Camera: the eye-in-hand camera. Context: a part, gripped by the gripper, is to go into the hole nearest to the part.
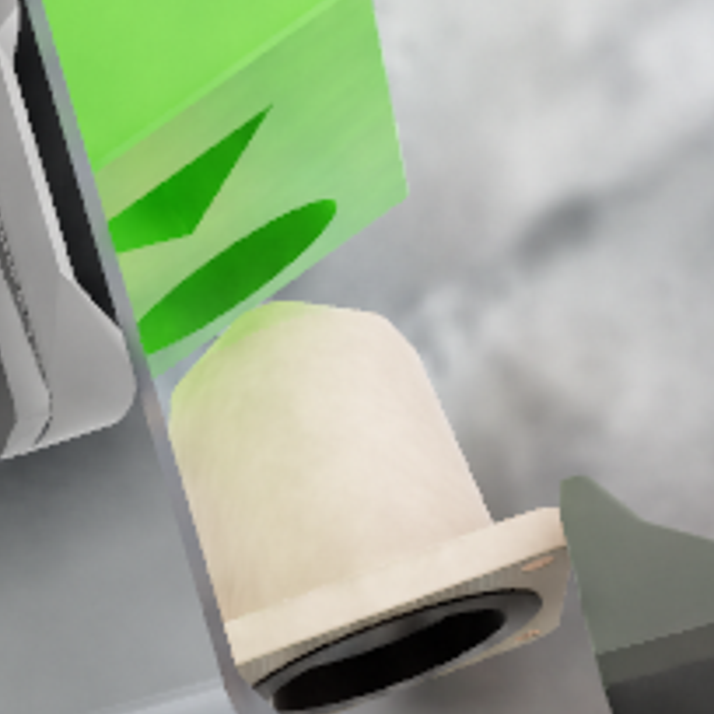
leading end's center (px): (264, 320)
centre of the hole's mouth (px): (230, 280)
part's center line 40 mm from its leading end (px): (380, 639)
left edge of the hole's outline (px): (122, 357)
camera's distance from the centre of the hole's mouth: 23.1 cm
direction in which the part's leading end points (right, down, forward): [-0.33, -0.84, 0.42]
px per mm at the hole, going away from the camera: 1.6
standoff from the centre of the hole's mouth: 8.2 mm
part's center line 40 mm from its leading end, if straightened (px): (466, 601)
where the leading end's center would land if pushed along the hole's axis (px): (225, 265)
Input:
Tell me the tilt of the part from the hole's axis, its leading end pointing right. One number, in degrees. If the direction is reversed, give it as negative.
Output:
14
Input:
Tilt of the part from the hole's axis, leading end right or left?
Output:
right
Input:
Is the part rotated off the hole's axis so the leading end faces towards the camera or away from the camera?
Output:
away
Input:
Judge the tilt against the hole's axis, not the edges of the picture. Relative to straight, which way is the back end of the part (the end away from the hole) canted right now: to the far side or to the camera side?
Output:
Camera side
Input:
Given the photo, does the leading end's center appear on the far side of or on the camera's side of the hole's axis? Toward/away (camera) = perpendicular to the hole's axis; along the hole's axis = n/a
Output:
camera's side
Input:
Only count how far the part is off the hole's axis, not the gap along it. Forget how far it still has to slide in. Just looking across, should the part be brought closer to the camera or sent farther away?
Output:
farther away
